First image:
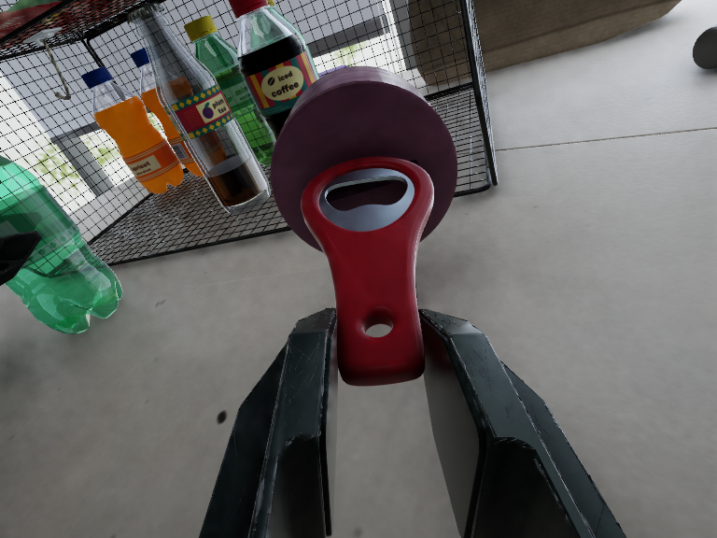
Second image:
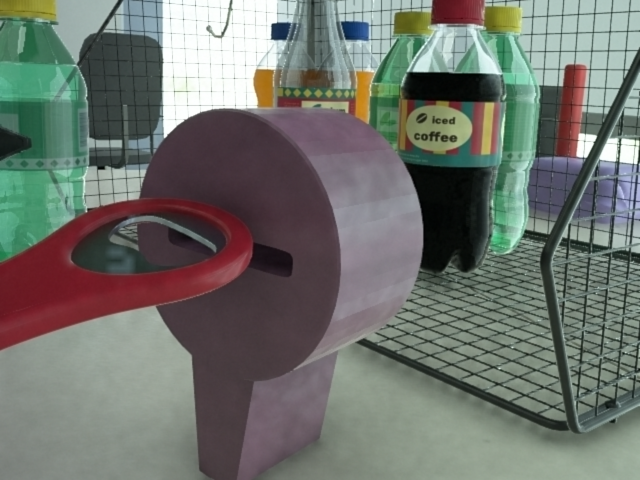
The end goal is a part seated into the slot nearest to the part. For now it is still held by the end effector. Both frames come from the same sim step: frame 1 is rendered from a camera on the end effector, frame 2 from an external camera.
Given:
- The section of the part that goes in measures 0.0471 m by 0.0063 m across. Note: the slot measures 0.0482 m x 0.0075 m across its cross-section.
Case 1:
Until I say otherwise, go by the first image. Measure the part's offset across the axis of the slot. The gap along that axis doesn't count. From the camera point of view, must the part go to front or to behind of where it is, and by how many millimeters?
To behind, 10 mm
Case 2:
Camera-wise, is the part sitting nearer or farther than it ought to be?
nearer
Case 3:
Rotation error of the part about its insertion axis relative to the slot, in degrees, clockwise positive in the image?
+8
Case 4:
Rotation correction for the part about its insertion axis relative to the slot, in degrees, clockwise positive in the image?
-8
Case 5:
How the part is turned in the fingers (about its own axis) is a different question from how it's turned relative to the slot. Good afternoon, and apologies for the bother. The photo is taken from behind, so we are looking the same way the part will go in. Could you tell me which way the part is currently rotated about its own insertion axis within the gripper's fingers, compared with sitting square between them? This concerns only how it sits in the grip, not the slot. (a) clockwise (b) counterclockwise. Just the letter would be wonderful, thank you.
b
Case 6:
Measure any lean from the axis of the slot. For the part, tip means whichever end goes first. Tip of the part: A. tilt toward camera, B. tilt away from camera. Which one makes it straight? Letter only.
B
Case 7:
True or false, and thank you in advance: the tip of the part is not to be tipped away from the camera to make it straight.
False
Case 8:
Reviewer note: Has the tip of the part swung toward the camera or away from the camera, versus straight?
The tip has swung 11° toward the camera.
